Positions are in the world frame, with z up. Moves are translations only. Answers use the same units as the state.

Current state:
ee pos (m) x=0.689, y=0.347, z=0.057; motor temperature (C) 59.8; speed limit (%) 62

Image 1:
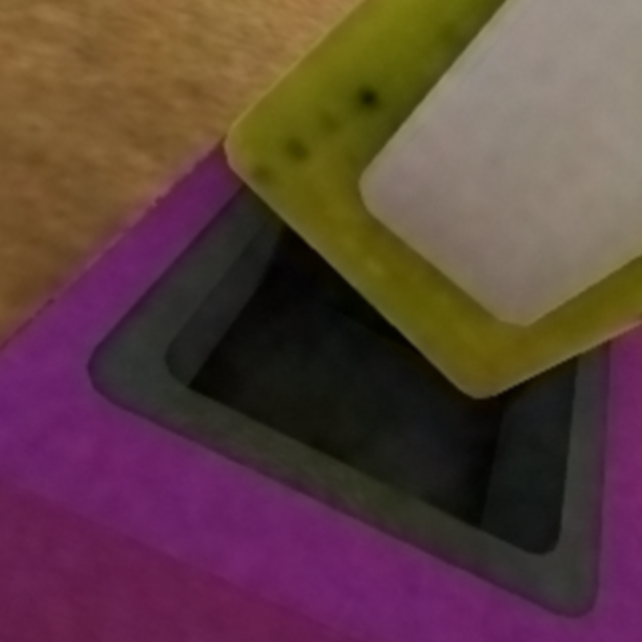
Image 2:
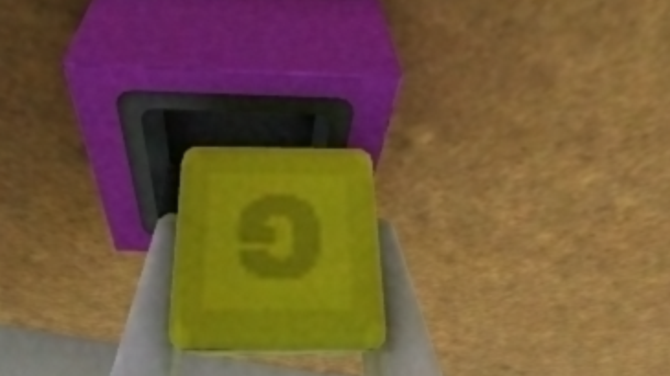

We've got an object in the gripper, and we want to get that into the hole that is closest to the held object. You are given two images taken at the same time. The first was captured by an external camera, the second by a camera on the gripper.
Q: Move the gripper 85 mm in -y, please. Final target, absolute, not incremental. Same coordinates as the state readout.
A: x=0.689, y=0.262, z=0.057
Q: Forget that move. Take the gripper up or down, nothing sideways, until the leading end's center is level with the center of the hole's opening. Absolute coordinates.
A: x=0.689, y=0.347, z=0.049
